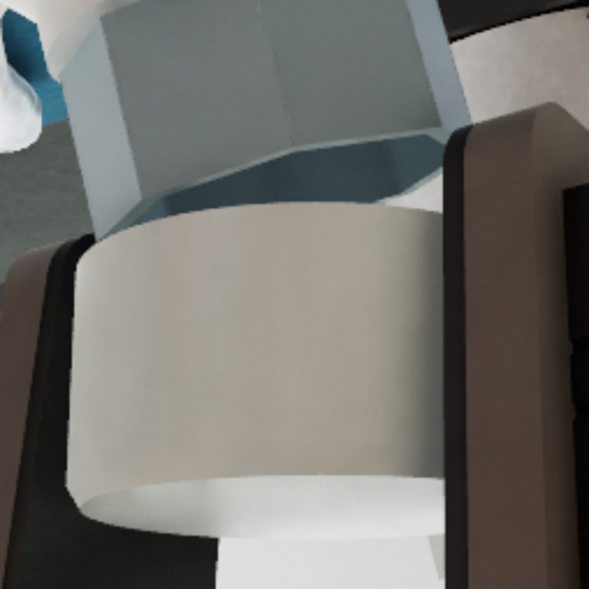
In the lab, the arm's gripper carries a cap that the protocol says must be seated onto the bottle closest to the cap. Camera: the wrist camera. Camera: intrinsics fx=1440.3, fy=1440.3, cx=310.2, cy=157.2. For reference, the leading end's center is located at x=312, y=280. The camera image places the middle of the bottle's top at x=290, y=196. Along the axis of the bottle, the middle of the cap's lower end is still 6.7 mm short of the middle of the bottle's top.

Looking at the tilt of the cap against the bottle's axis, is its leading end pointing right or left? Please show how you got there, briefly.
Leading end at x=312, y=280
10 mm back along its center line: x=313, y=409
If it were straight, that would be at x=345, y=407
The difference has a component of 31.5 px left
At about 13.35 px/mm, that's 31.5 / 13.35 = 2.4 mm
Its tail end leans asin(2.4 / 10) = 14° that way, so its leading end points right
=> Right
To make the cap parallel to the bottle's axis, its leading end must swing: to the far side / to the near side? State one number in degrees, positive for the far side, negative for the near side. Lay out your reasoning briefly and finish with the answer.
If it were straight, the cap would be seen about 82° from end-on
It's seen about 74° from end-on
Its tail end leans 82 - 74 = 8° to the near side, so its leading end points to the far side
=> -8
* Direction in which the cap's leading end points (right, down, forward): [-0.01, -0.93, 0.36]
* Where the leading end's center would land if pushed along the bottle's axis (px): x=291, y=197
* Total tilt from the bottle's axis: 16 deg
